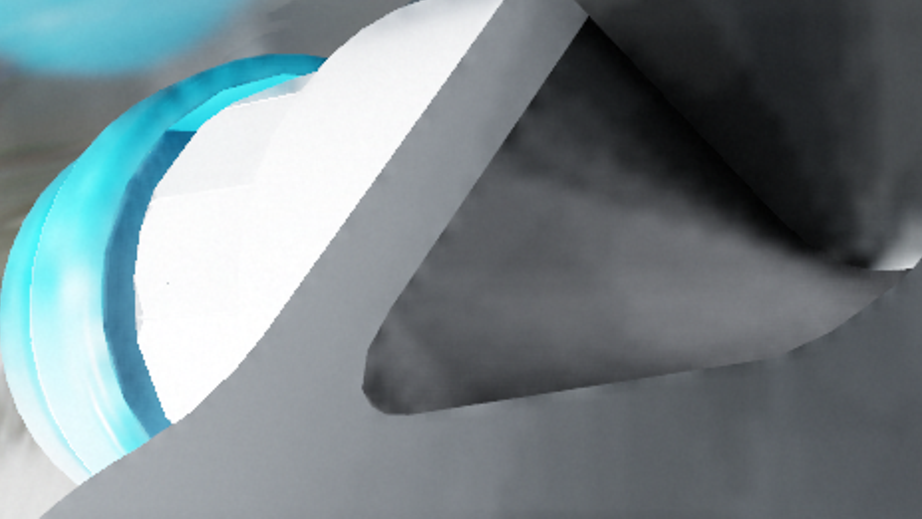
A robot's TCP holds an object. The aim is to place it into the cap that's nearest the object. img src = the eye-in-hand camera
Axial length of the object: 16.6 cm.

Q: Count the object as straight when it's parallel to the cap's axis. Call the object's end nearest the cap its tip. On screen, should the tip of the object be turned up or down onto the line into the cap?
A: down

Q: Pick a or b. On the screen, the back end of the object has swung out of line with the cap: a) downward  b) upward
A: a
